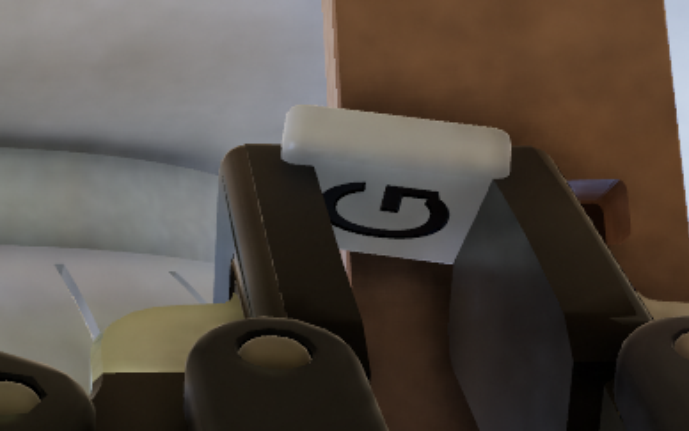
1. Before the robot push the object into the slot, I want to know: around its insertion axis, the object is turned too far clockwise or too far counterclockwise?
Too far clockwise
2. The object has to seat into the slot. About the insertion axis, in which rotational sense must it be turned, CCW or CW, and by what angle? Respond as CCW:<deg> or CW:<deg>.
CCW:9
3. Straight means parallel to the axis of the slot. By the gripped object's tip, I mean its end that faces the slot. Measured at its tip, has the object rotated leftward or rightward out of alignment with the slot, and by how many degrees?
Leftward, 3°
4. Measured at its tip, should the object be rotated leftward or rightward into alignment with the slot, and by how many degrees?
Rightward, 3°
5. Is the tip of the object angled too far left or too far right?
Too far left
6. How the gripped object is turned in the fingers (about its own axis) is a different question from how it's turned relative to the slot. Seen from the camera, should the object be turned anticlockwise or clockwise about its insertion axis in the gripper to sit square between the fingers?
Anticlockwise
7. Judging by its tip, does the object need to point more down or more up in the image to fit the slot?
up
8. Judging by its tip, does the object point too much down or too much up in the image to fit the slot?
down
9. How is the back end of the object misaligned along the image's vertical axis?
Tilted up
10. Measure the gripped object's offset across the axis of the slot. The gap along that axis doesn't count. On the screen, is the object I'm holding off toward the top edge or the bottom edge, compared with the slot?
bottom
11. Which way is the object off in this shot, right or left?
It's off to the left.
